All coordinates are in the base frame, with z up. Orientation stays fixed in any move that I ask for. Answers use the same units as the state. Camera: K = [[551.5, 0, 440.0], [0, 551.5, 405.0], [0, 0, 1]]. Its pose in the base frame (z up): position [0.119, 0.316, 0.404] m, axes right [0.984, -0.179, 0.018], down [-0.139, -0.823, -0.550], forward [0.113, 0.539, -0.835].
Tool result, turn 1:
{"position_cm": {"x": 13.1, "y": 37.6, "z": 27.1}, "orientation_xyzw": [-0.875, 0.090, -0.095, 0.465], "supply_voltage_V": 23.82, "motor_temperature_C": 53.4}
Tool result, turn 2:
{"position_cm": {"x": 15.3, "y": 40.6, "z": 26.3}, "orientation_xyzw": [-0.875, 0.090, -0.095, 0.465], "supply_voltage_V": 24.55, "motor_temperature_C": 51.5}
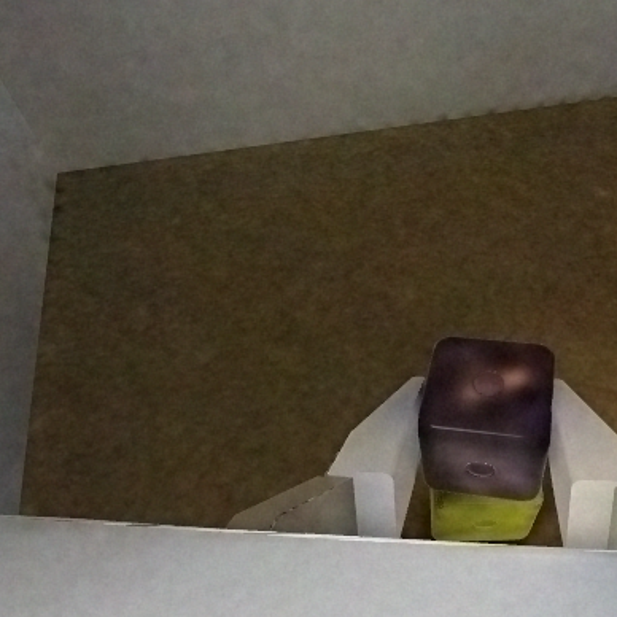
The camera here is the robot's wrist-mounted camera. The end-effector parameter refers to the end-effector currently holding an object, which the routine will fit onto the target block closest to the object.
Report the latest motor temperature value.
51.5 C
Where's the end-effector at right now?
{"x": 15.3, "y": 40.6, "z": 26.3}
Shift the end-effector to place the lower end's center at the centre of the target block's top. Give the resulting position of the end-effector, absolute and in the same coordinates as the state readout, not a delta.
{"x": 15.3, "y": 40.6, "z": 26.1}
